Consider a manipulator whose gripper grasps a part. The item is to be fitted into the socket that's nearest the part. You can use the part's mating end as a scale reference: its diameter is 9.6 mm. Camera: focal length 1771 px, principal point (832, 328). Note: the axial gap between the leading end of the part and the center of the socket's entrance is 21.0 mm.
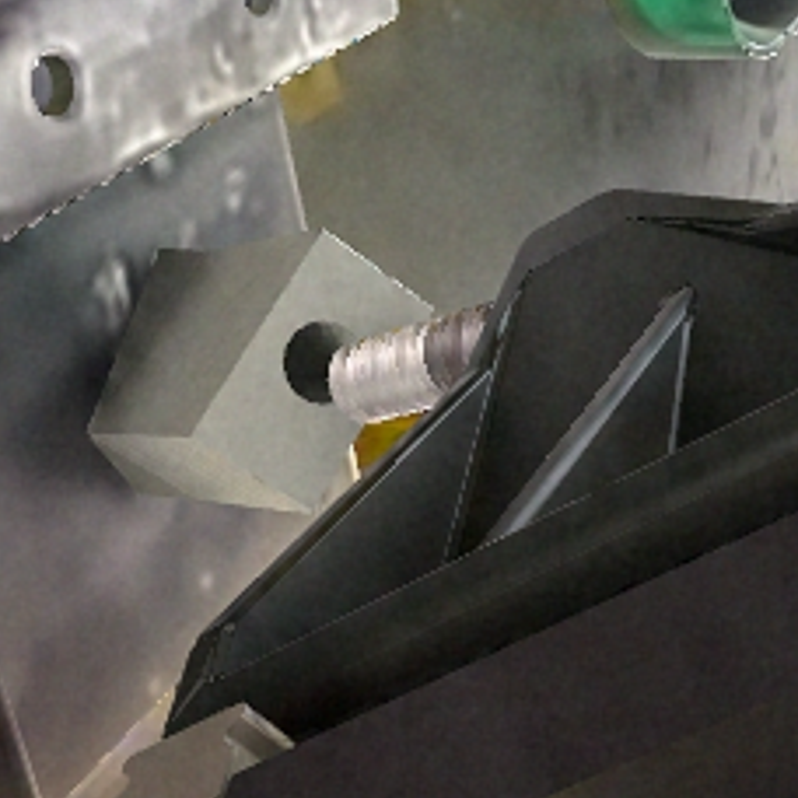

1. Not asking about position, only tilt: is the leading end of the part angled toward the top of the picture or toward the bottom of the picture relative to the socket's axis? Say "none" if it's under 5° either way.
Down

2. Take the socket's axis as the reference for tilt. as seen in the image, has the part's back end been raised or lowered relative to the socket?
it's been raised.

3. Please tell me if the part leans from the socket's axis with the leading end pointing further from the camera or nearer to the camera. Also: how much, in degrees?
Nearer, 15°

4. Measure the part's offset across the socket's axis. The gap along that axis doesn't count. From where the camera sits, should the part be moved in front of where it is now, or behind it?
behind

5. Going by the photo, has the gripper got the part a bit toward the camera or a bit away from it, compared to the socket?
A bit toward the camera, 5 mm.

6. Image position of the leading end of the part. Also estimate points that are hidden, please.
(357, 383)

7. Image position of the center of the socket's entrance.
(324, 362)

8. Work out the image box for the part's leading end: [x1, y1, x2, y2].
[322, 342, 391, 425]

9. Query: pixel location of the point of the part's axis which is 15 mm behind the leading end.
(443, 360)

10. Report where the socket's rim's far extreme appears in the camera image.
(364, 361)

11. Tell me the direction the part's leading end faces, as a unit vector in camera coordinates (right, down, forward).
[-0.79, 0.19, 0.58]

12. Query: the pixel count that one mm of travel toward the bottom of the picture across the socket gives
7.9

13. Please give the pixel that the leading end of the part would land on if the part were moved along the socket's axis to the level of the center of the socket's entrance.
(289, 385)

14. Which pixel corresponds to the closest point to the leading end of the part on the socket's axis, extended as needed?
(394, 359)
